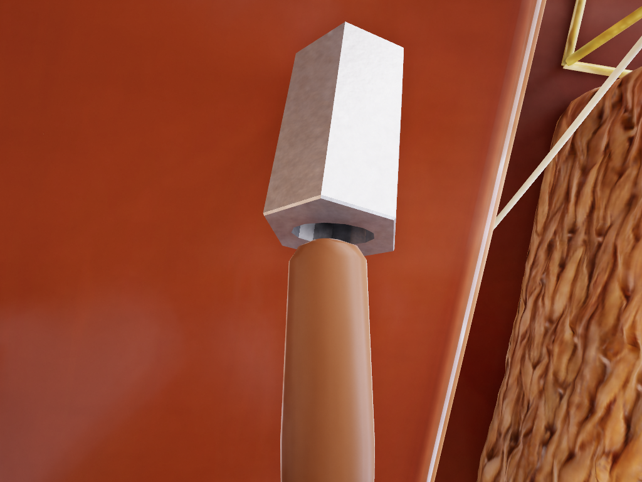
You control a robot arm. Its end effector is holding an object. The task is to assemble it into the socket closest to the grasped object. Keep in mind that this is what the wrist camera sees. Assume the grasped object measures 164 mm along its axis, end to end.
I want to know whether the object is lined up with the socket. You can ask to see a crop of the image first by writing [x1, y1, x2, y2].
[110, 102, 490, 482]
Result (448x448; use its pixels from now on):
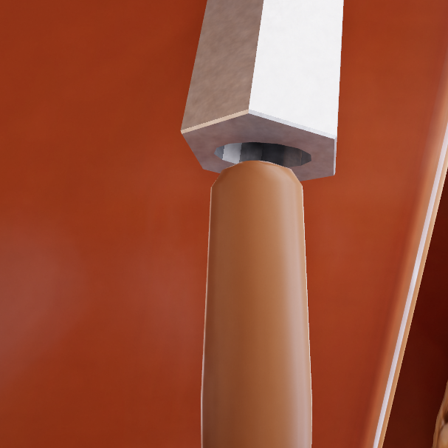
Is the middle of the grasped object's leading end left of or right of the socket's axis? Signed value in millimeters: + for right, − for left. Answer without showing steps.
-0.8
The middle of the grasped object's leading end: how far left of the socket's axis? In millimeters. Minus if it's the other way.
0.8
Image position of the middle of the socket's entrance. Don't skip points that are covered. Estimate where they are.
(261, 155)
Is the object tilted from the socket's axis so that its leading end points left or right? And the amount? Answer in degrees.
left, 7 degrees
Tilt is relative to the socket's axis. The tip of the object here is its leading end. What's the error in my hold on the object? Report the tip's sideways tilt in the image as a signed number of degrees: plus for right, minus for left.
-7°
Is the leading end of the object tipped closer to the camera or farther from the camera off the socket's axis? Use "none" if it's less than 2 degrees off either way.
closer
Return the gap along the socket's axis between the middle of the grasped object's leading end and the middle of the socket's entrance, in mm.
3.8 mm
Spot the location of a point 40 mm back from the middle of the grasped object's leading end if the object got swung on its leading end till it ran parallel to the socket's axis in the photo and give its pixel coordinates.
(224, 415)
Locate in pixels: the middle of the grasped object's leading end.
(255, 166)
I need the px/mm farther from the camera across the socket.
2.2
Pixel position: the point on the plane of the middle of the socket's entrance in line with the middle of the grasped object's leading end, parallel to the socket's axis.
(258, 147)
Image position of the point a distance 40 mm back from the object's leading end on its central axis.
(254, 405)
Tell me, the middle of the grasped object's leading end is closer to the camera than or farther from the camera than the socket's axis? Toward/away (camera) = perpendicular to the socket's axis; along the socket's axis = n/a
closer
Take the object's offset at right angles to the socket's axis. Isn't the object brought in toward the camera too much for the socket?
Yes
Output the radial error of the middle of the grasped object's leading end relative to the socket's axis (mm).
3.5 mm
